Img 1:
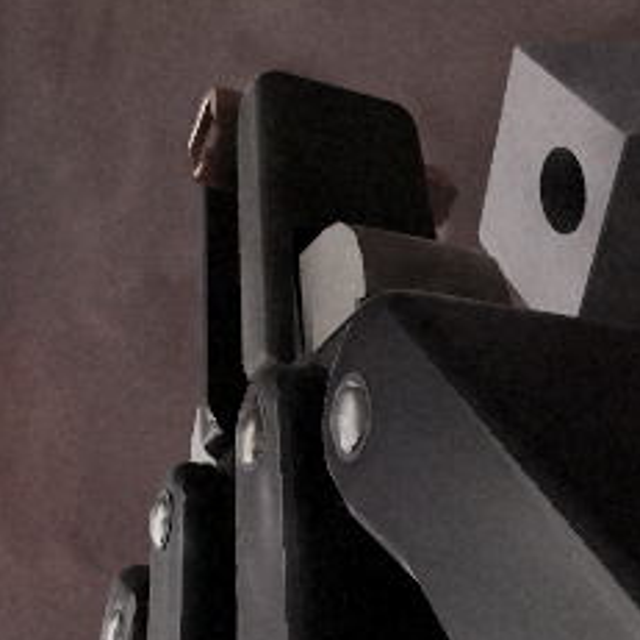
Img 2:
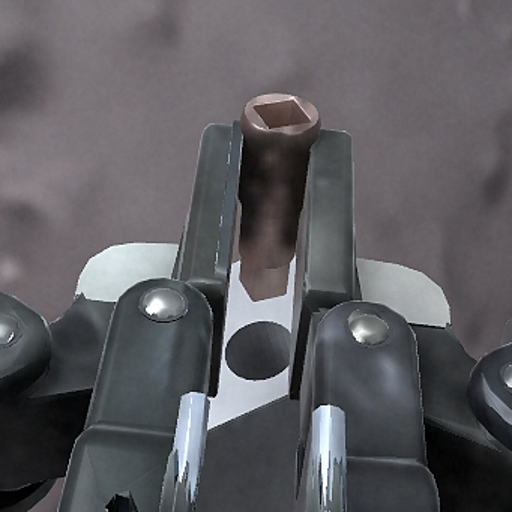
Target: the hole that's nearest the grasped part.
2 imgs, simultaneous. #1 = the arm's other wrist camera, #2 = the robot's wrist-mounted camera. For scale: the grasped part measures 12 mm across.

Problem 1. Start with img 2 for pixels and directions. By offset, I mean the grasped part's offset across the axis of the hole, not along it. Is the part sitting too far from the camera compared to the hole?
No

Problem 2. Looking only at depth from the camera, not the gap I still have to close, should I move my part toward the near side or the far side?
Toward the far side.

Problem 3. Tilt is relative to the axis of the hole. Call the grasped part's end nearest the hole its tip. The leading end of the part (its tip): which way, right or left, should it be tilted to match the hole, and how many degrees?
Right, 17°

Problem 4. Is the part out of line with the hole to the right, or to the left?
right

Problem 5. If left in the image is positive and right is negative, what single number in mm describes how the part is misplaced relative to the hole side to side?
-3.5 mm

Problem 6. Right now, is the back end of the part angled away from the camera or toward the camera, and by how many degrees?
Away from the camera, 7 degrees

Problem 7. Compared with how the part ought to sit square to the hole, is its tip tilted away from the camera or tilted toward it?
Toward it

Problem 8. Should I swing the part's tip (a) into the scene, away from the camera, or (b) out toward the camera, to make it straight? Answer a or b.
a
